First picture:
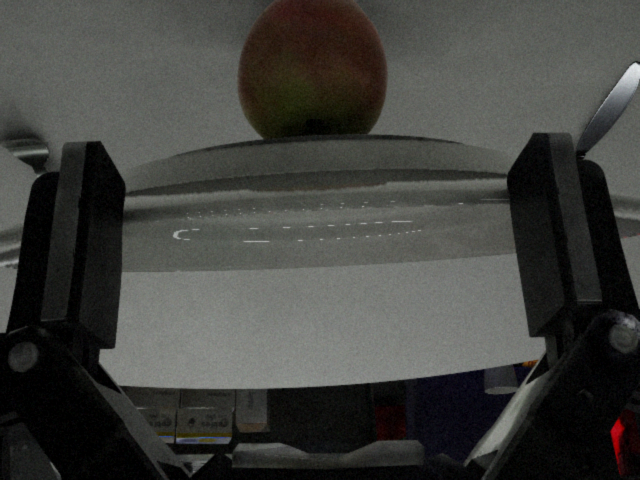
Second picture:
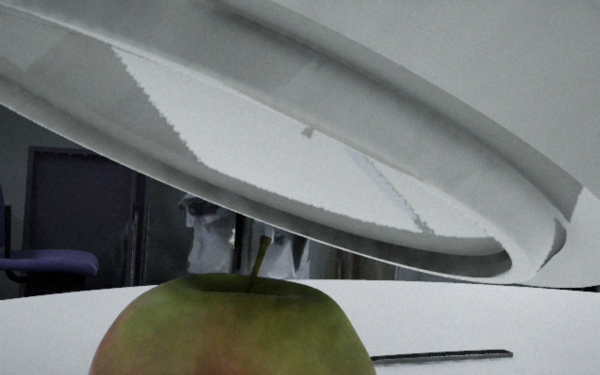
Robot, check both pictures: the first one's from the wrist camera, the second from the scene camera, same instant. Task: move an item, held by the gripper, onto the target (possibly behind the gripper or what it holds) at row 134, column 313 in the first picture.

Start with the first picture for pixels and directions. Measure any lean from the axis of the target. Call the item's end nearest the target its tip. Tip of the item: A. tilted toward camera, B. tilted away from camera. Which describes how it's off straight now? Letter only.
A
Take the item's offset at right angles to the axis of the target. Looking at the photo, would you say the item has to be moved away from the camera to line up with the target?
Yes
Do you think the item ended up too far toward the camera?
Yes
